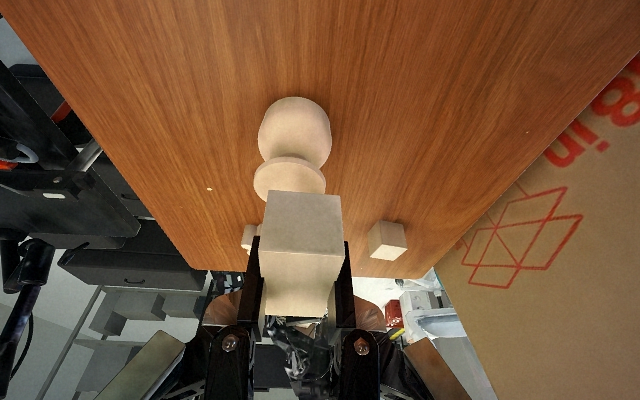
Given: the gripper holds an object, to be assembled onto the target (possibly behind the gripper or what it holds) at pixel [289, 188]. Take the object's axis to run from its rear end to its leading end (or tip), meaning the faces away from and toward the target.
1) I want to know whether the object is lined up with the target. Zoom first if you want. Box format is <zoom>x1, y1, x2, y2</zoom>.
<zoom>160, 120, 400, 360</zoom>
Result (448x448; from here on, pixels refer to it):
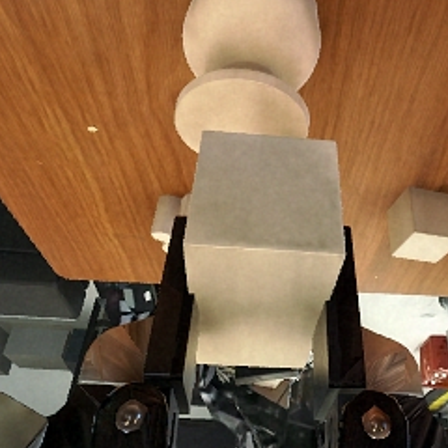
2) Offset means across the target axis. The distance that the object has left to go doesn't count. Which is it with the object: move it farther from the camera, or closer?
Move it farther from the camera, 2.1 mm.
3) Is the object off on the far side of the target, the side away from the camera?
No
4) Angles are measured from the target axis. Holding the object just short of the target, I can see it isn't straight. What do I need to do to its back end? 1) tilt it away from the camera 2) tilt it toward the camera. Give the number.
1
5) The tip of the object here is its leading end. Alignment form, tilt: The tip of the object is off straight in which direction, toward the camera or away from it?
The tip is off straight by 4° away from the camera.
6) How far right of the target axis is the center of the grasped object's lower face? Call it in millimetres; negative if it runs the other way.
8.0
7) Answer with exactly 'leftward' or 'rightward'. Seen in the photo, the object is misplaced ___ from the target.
rightward
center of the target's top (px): [241, 128]
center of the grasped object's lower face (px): [262, 213]
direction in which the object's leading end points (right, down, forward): [0.00, -0.74, 0.67]
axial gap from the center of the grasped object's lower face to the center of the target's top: 30.3 mm
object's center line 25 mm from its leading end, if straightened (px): [254, 307]
